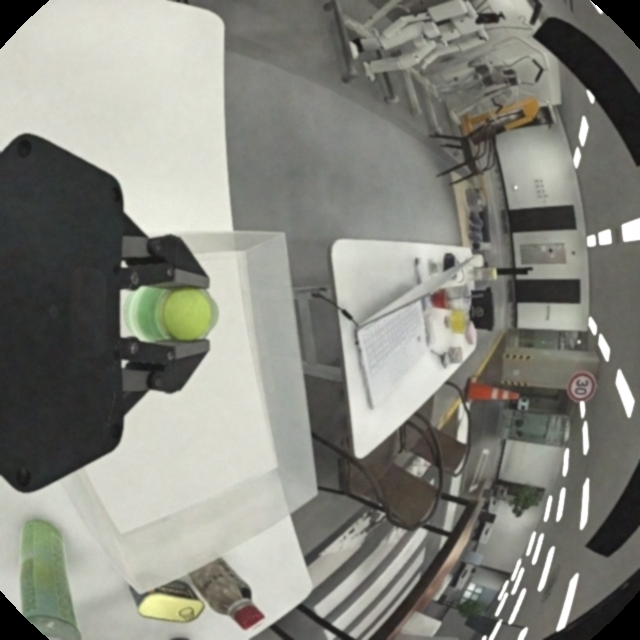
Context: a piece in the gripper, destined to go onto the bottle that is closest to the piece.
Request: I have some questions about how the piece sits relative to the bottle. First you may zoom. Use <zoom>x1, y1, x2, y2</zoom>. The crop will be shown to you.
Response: <zoom>90, 230, 240, 380</zoom>
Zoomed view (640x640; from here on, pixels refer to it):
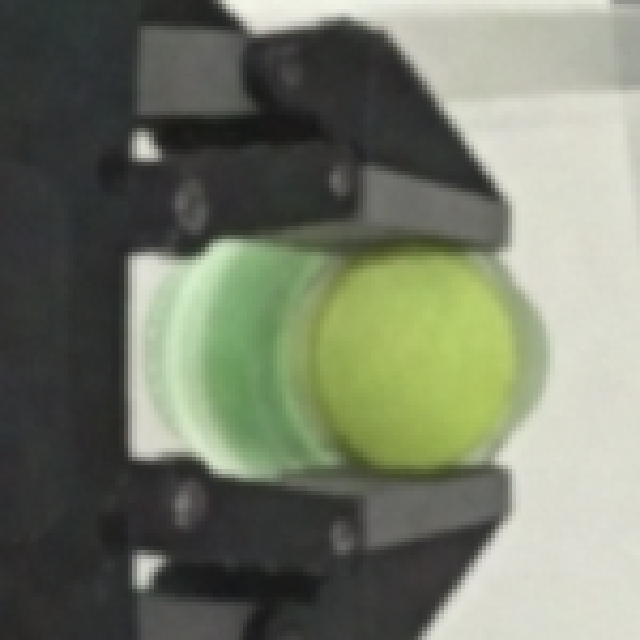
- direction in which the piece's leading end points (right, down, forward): [-0.71, -0.01, 0.70]
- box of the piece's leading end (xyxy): [285, 249, 488, 470]
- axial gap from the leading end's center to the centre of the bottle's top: 4.6 mm
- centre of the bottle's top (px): (472, 358)
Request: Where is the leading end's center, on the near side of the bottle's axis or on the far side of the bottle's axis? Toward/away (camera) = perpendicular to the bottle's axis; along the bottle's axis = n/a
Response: near side
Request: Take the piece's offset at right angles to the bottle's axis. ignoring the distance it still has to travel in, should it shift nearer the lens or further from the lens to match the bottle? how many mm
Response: further from the lens, 14.5 mm
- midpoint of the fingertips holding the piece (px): (425, 360)
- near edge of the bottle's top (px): (389, 356)
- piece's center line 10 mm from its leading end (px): (412, 359)
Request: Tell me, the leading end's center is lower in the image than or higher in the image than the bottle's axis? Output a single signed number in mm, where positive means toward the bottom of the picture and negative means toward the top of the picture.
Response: +0.5
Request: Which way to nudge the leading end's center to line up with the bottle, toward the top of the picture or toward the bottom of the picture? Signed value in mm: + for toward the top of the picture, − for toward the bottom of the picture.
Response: +0.5
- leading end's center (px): (389, 360)
